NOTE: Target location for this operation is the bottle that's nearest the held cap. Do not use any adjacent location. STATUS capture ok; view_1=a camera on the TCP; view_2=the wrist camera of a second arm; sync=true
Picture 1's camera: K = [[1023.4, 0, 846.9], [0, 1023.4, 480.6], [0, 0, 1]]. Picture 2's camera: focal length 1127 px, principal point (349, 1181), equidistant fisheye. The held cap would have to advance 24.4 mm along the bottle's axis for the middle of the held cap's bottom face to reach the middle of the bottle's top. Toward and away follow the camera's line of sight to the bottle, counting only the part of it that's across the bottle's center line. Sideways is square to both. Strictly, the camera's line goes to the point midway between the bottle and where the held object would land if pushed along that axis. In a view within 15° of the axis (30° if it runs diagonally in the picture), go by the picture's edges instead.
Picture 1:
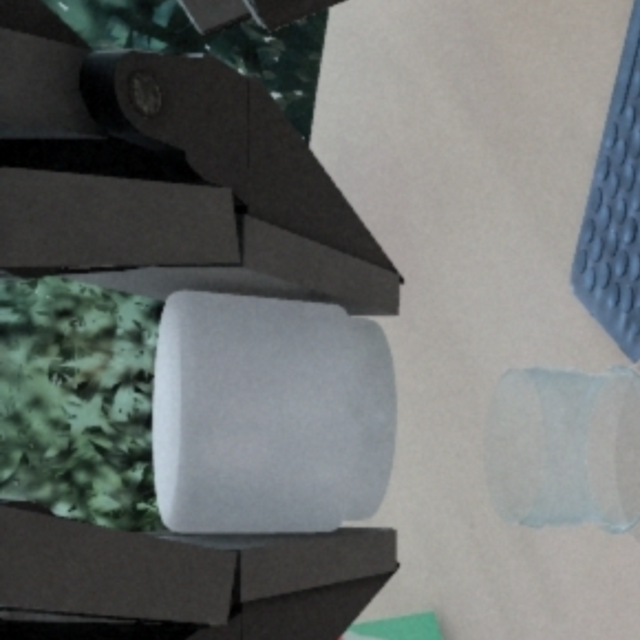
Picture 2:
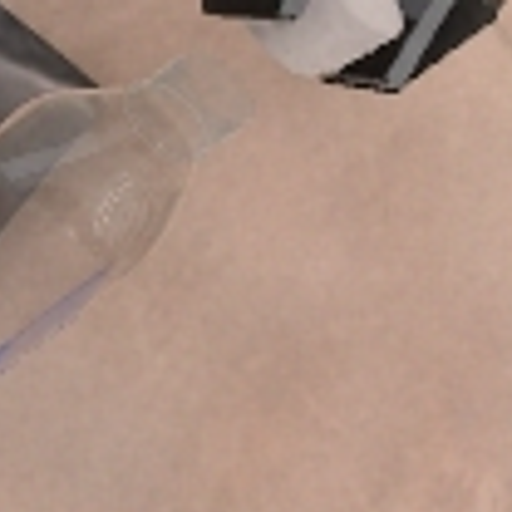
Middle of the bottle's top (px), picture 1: (524, 447)
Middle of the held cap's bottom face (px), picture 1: (367, 420)
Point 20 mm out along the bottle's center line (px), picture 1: (395, 443)
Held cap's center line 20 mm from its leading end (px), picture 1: (206, 412)
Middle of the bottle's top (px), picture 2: (214, 90)
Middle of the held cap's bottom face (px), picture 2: (280, 32)
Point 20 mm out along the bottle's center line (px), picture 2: (275, 51)
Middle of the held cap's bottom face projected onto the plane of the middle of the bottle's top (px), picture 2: (204, 80)
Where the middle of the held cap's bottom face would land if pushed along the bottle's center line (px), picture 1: (530, 426)
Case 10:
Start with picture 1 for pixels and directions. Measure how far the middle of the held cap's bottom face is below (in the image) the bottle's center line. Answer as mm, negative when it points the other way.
-3
